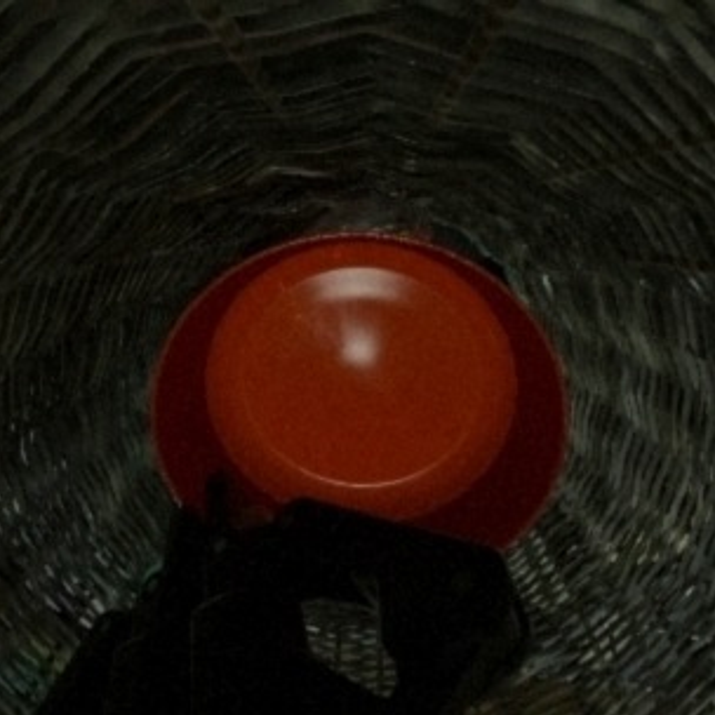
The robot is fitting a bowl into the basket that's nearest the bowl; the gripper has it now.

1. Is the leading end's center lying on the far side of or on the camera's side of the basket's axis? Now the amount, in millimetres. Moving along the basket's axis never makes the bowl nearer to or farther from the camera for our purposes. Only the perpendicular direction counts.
31.7 mm to the camera's side

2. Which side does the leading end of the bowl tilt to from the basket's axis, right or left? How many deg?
1 degree right

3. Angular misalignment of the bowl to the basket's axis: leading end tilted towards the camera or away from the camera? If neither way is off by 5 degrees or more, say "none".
none
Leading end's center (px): [360, 385]
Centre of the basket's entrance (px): [360, 448]
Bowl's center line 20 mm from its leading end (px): [359, 413]
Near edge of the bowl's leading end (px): [358, 253]
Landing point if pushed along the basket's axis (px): [361, 376]
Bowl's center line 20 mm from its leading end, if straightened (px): [360, 417]
